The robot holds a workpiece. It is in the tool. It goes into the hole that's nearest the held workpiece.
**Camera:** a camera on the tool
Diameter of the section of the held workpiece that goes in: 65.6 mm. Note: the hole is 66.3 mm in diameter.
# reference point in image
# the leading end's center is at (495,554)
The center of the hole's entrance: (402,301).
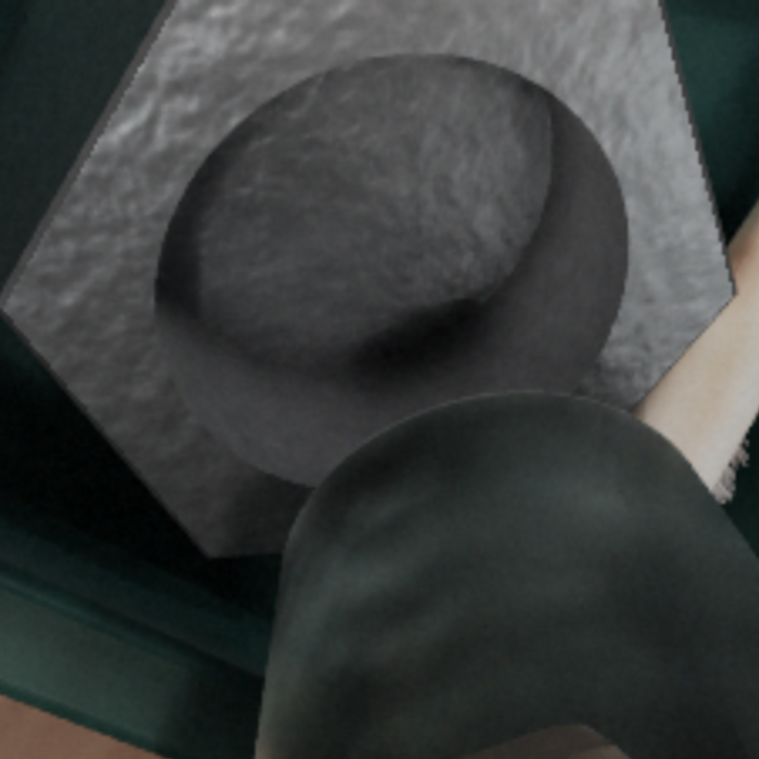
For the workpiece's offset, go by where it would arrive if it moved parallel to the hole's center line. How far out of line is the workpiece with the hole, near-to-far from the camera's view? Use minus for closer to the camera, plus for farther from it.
+18.6 mm
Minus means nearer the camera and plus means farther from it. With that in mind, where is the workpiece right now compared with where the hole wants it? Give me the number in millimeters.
+18.6 mm
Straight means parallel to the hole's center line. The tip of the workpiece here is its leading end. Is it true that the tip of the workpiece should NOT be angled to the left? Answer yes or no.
no
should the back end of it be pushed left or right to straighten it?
right
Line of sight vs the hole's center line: 35°
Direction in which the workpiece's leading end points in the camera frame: [-0.17, -0.73, 0.66]
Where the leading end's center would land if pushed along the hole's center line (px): (431,406)
